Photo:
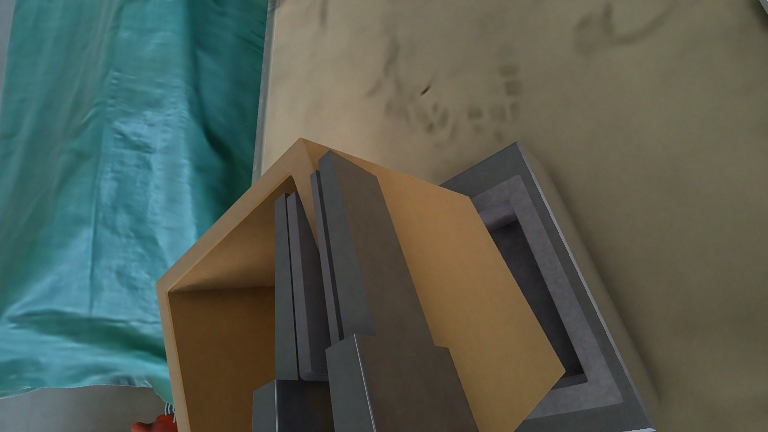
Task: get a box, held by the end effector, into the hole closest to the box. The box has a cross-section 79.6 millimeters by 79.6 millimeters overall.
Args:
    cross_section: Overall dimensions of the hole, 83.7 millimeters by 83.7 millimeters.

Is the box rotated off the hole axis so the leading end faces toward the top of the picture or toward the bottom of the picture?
up

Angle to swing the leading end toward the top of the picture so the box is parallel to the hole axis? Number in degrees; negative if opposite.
-5

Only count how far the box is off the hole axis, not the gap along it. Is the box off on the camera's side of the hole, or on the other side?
the other side

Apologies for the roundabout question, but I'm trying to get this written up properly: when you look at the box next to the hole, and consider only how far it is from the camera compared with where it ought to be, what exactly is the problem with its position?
It's too far from the camera

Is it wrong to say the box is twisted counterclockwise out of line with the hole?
No

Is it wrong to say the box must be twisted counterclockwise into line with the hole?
Yes

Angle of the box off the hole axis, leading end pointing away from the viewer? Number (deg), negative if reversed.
1

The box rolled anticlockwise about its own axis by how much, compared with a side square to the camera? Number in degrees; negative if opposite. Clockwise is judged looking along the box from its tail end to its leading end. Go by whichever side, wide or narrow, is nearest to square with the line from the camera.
12

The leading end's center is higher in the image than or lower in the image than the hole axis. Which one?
lower

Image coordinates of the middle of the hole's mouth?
(463, 310)

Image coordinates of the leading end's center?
(437, 314)

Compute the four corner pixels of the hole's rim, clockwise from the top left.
(379, 262), (509, 198), (588, 382), (418, 417)

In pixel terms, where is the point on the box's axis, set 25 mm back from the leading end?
(408, 320)

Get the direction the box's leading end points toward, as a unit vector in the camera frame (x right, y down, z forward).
[0.59, 0.10, 0.80]

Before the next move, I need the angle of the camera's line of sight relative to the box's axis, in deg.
29

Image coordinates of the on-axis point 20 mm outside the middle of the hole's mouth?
(443, 311)

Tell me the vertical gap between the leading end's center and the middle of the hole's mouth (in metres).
0.0183

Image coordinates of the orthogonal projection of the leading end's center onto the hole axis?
(445, 311)

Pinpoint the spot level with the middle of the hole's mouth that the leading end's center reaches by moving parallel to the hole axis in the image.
(455, 313)
